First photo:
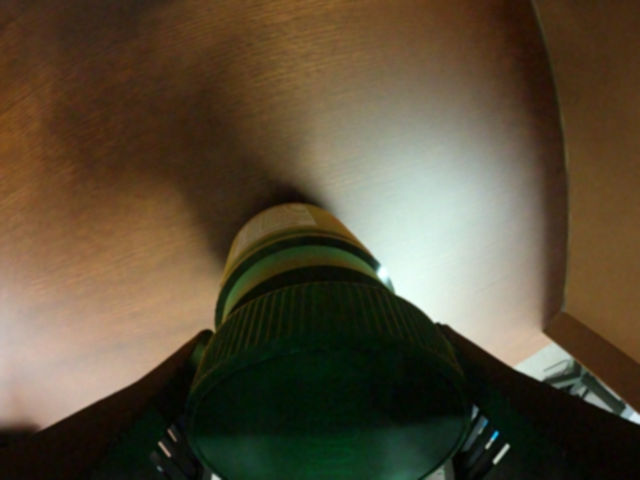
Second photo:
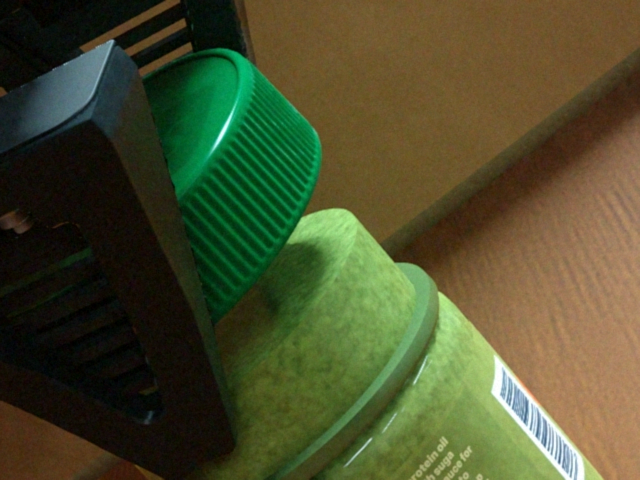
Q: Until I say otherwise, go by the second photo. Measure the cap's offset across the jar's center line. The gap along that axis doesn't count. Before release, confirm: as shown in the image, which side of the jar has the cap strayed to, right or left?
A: Right
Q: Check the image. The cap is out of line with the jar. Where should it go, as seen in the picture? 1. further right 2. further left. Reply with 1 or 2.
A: 2
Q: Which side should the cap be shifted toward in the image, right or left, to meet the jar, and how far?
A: Left, 1 mm
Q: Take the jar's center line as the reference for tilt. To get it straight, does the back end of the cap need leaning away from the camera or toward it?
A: Away from the camera
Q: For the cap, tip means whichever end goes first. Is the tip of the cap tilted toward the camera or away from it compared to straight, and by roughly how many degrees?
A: Away from the camera, 7°
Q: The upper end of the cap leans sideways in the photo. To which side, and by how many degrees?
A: Left, 3°
